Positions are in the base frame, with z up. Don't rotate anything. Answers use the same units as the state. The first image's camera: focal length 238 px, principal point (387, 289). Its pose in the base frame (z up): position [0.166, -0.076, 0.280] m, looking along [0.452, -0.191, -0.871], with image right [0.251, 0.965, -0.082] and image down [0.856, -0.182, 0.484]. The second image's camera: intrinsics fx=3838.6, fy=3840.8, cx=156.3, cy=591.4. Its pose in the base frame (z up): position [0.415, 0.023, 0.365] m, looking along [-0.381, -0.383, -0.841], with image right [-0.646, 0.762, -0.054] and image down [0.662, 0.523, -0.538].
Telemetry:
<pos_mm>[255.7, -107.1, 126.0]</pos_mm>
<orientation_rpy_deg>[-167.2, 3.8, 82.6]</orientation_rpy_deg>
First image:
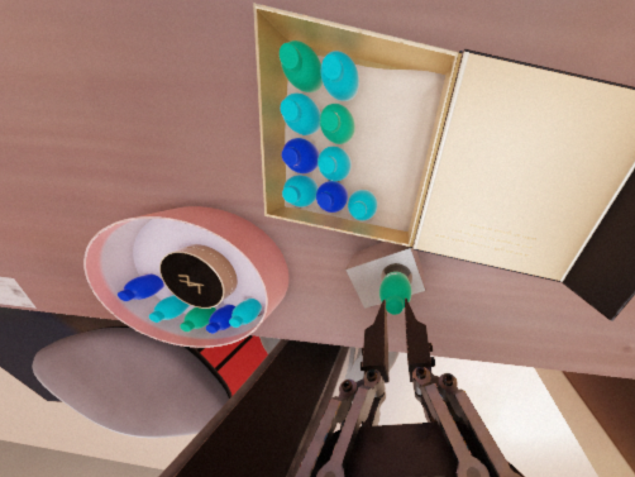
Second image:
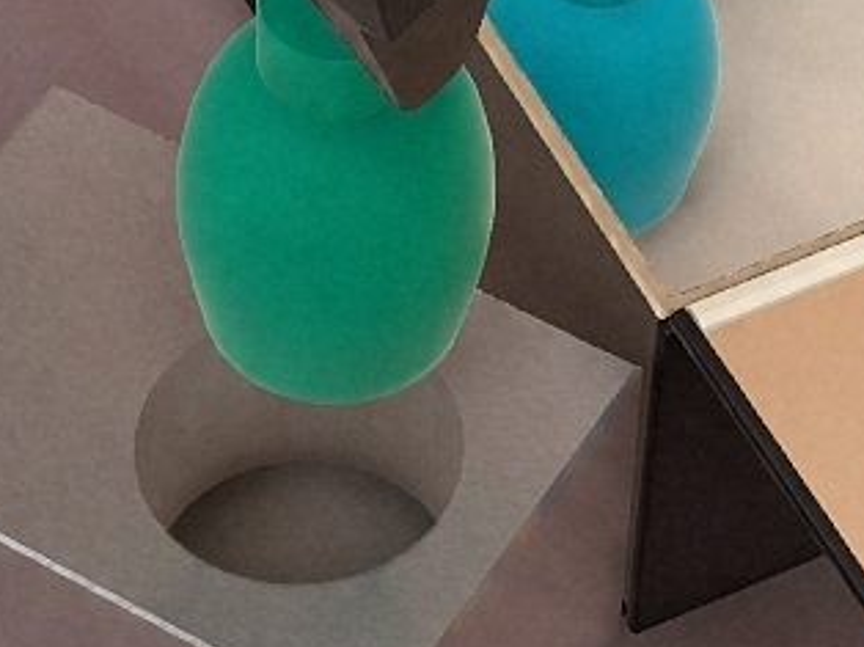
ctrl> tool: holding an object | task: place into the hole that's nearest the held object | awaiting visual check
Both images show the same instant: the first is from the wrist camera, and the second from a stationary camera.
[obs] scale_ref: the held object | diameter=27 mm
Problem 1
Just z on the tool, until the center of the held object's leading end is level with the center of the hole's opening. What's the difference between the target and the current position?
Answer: [0.0, 0.0, -18.7]
